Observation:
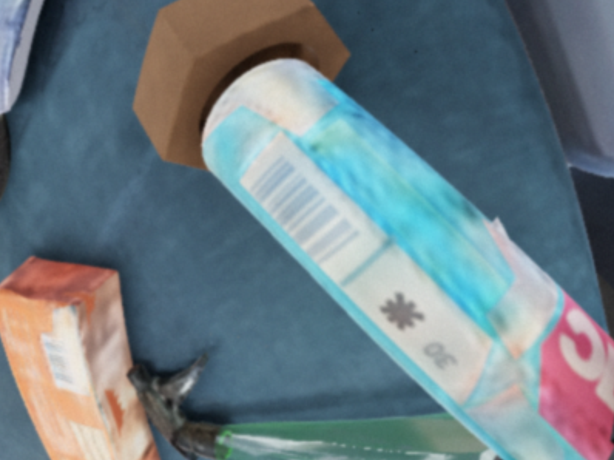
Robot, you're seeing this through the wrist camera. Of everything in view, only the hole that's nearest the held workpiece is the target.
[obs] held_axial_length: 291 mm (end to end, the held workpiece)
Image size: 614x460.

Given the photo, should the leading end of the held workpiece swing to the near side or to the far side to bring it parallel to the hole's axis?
near side
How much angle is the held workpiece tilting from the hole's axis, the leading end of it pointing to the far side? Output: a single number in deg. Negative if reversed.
7
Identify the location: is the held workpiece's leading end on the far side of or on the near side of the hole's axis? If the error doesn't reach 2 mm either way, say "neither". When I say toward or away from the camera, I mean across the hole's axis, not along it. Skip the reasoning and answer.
near side
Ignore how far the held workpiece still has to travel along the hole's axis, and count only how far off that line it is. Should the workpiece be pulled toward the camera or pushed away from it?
pushed
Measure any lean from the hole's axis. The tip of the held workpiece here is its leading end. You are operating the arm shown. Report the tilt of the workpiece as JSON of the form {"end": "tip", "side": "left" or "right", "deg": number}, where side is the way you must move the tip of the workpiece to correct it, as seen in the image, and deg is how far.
{"end": "tip", "side": "right", "deg": 6}
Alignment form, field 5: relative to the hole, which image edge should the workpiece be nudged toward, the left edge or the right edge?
Right edge
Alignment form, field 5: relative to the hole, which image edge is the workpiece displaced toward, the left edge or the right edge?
Left edge
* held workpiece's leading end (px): (258, 116)
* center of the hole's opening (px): (260, 99)
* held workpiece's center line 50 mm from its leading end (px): (354, 207)
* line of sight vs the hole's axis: 54°
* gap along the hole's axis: 10.6 mm
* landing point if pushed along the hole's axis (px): (243, 98)
